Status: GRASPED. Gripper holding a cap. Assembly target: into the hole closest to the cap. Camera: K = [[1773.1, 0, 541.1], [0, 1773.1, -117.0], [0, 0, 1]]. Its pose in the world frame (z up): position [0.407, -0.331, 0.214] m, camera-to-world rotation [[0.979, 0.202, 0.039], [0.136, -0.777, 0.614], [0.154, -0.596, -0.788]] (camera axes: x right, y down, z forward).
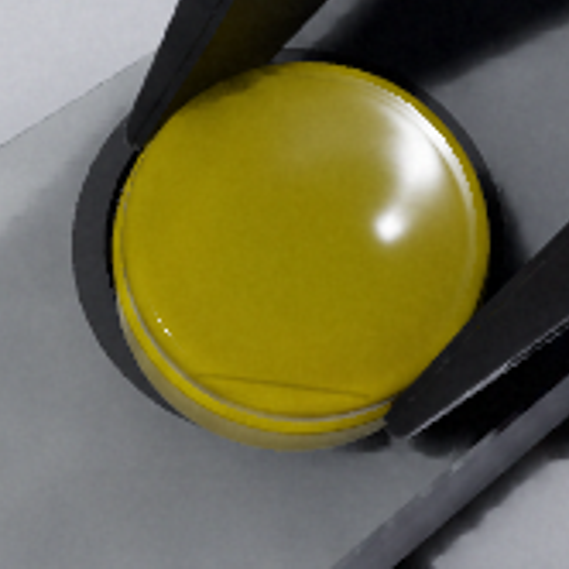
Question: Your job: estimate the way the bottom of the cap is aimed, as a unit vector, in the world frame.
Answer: [-0.08, 0.11, -0.99]
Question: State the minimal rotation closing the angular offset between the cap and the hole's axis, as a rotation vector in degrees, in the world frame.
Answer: [-6, -5, 0]
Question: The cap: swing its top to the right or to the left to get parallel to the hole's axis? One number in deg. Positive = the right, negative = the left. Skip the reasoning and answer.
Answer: -4.0
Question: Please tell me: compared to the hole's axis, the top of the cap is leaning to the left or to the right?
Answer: right
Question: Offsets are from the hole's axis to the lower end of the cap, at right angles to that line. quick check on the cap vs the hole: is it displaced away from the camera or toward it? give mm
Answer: toward the camera, 6.8 mm
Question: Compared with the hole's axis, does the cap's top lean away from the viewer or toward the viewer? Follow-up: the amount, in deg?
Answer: toward, 6.9°
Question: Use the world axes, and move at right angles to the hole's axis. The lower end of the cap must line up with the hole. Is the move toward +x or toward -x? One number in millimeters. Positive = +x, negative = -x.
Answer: -1.7
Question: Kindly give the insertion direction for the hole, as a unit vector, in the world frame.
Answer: [0.00, 0.00, -1.00]
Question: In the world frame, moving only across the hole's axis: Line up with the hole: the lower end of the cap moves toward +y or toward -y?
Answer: +y
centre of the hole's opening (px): [292, 231]
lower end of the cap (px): [295, 271]
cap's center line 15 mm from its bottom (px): [310, 228]
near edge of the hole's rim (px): [273, 409]
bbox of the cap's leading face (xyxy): [115, 107, 468, 452]
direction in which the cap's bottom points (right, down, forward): [-0.22, 0.49, 0.85]
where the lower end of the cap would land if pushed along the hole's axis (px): [294, 286]
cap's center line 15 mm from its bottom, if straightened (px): [302, 211]
